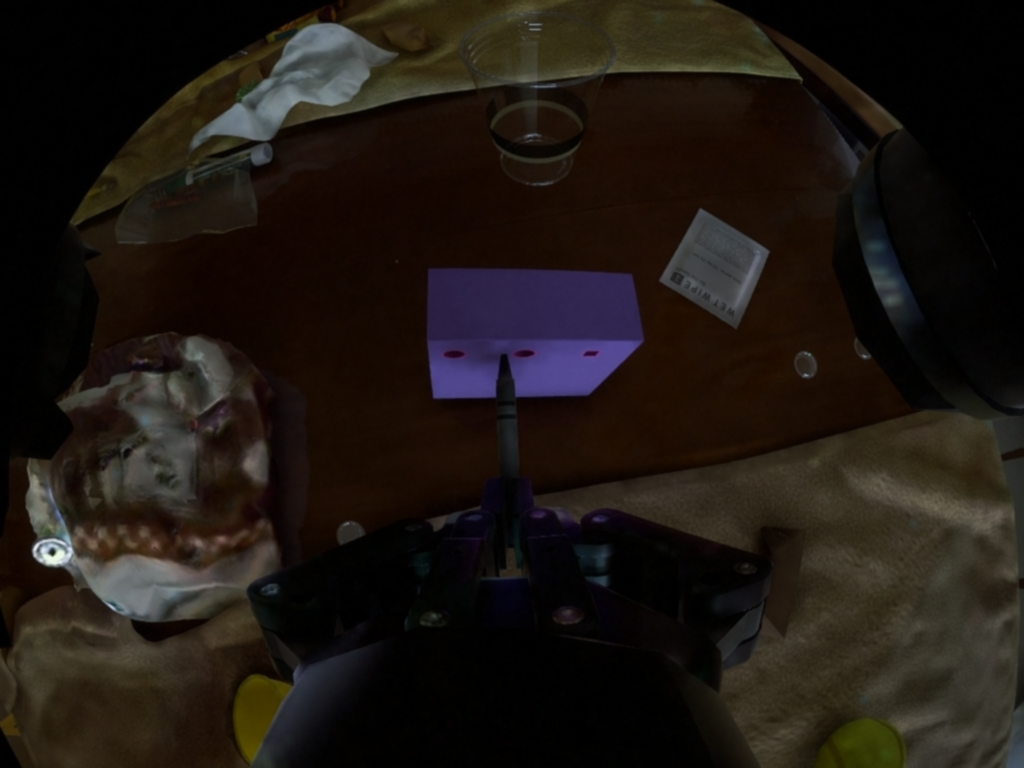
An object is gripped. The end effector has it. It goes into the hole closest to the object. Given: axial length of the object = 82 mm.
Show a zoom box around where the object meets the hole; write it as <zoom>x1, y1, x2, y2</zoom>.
<zoom>430, 330, 540, 440</zoom>
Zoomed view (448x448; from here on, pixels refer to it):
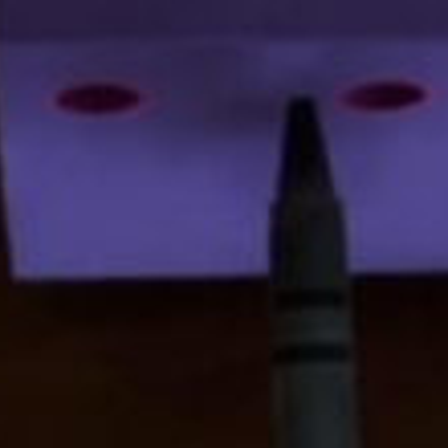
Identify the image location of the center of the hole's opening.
[383, 97]
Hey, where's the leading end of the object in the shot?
[301, 95]
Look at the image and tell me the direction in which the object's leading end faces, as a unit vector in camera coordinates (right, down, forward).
[-0.05, -0.96, 0.27]
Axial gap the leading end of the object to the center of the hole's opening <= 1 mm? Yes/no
yes
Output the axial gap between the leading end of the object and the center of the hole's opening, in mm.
0.2
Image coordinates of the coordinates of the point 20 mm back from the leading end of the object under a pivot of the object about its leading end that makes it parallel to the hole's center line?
[311, 277]
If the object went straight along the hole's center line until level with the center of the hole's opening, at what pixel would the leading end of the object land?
[301, 94]
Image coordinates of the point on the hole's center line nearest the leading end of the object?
[384, 99]
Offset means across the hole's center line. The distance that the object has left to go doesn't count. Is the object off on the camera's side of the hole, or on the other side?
the camera's side
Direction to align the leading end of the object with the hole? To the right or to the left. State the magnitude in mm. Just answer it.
8.8 mm right
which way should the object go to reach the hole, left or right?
right
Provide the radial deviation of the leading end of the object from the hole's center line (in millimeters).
9.2
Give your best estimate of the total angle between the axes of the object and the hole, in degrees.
1
